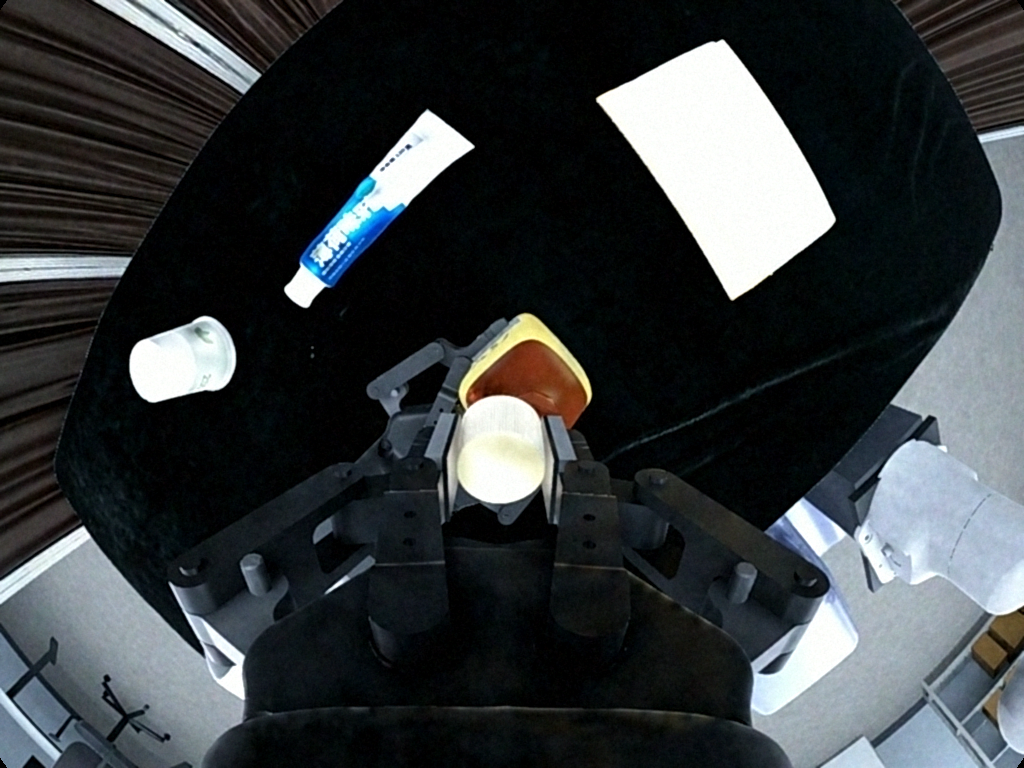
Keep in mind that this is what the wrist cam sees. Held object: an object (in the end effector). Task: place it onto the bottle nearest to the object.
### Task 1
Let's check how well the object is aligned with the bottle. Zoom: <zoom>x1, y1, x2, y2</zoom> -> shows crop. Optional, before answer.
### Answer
<zoom>380, 330, 620, 570</zoom>
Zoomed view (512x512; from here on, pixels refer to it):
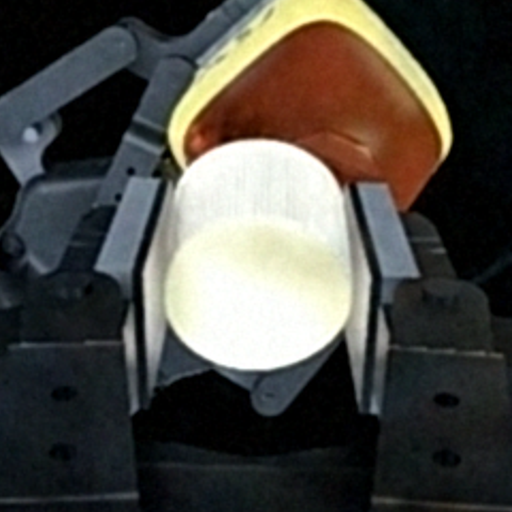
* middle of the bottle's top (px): [328, 223]
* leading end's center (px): [259, 215]
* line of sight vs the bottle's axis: 19°
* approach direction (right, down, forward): [0.00, -0.21, 0.98]
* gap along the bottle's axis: 0.004 m
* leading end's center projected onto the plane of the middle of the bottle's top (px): [260, 207]
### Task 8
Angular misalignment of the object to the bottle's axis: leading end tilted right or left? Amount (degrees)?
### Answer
0°
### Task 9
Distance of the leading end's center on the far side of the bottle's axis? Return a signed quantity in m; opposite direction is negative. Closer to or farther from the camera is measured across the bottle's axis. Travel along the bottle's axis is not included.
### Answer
-0.003
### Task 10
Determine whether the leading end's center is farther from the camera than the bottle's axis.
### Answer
no
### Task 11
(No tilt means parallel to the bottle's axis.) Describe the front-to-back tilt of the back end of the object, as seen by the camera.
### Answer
Leaning away from the camera
